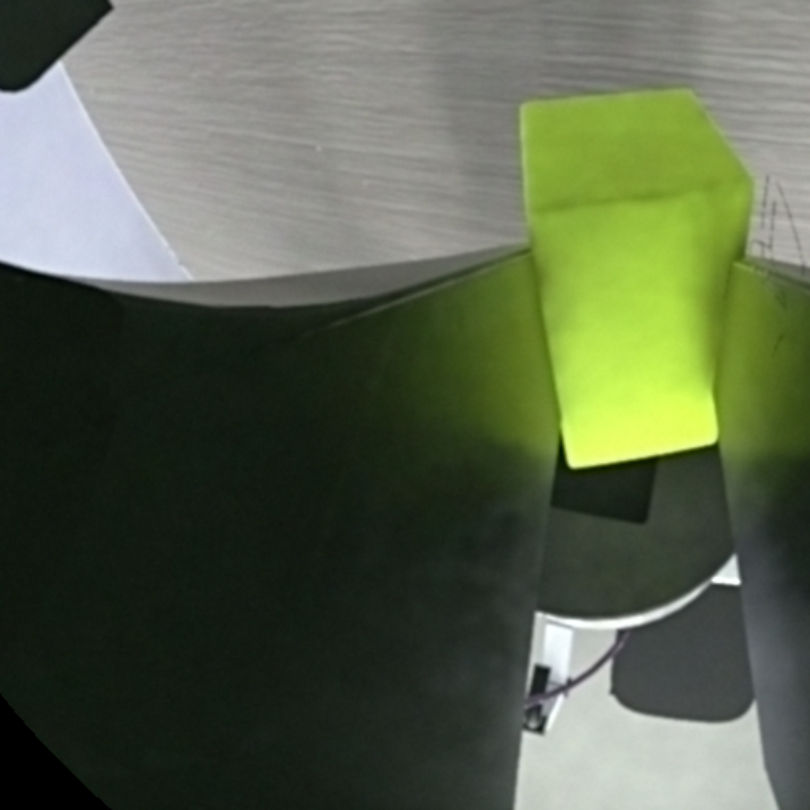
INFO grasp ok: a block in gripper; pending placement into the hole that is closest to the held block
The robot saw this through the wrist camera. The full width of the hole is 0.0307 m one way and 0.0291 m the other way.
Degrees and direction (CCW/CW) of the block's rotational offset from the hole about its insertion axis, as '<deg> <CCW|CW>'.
22 CCW

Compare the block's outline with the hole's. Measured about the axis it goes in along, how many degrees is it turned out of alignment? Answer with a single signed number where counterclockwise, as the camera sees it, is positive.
+22 degrees

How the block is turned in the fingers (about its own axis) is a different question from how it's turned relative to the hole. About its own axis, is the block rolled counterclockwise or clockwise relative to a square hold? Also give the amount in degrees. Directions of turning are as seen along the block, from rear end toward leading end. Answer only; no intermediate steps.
12° counterclockwise

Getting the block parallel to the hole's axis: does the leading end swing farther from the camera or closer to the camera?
Farther

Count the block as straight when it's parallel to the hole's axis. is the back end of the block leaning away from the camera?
yes

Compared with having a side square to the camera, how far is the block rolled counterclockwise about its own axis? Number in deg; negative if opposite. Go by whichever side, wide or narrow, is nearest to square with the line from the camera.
10

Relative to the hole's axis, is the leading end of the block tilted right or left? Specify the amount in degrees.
1° left

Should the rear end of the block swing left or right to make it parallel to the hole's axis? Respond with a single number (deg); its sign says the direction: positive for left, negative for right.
1
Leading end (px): (629, 396)
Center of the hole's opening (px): (590, 444)
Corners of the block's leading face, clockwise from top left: (552, 352), (678, 333), (718, 444), (569, 470)
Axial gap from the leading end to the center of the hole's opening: 25 mm
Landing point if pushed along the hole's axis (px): (631, 445)
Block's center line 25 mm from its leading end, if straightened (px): (626, 319)
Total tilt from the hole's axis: 11°
